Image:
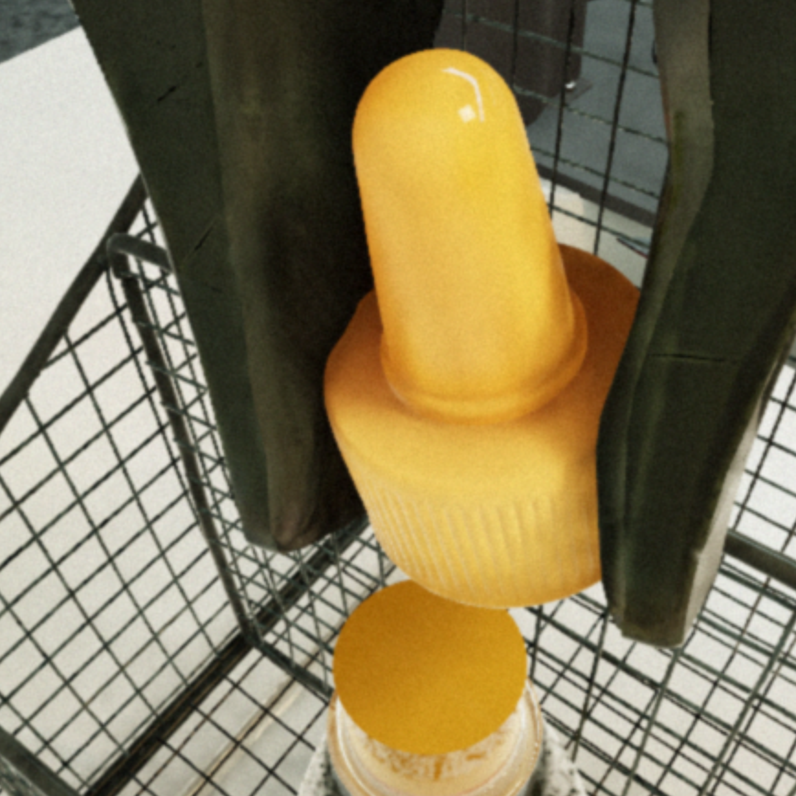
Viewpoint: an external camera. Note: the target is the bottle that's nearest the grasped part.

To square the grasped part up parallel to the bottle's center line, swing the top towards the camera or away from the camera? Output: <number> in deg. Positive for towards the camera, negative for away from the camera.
-3
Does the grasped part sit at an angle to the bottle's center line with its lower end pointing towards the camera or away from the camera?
away
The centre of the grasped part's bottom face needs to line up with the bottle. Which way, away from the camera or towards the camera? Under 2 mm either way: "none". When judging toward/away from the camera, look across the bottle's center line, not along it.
towards
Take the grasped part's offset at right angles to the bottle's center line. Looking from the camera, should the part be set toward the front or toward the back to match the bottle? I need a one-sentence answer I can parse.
It should be set toward the front.
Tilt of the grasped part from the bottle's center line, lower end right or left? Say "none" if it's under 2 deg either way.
right
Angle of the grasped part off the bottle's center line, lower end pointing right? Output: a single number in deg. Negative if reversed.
9
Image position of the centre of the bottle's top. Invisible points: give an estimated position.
(429, 659)
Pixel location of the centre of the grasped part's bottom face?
(512, 475)
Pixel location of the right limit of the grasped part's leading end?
(666, 460)
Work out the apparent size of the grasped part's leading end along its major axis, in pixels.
302 px
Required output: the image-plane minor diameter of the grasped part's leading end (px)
245 px
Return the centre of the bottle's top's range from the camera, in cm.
12.5 cm
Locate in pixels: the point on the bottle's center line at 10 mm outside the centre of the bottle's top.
(426, 621)
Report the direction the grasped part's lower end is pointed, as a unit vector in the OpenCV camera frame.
[0.21, 0.58, 0.78]
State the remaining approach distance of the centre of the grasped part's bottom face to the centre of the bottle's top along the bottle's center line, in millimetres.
34.1 mm
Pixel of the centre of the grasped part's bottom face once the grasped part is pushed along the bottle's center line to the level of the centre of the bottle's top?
(504, 637)
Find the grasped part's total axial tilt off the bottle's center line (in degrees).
10 deg
